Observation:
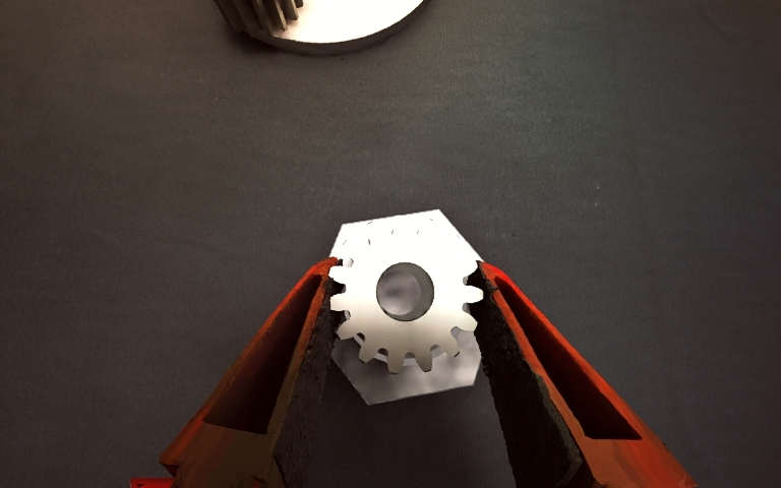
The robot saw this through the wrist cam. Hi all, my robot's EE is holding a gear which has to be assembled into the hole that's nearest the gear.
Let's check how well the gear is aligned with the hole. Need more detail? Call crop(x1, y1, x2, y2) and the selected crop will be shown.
crop(250, 180, 520, 450)
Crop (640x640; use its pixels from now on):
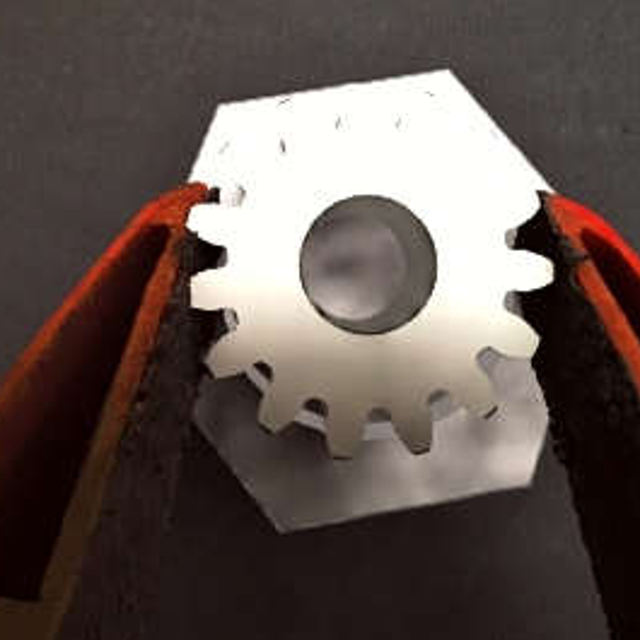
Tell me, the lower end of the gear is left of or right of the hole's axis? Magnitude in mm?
Left, 2.6 mm
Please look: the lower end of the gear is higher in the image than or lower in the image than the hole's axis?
Higher
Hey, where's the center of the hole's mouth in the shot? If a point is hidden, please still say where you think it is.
(369, 288)
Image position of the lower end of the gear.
(353, 266)
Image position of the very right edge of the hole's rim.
(514, 288)
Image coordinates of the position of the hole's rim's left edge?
(222, 288)
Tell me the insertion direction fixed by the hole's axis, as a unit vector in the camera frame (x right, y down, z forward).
[-0.03, 0.16, 0.99]
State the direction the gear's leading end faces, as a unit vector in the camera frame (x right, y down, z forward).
[-0.04, 0.17, 0.99]
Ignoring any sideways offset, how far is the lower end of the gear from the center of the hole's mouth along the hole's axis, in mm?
Unclear from nearly end-on: probably 0 to 12 mm. A look from the side would help.
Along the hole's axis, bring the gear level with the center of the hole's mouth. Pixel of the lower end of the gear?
(351, 266)
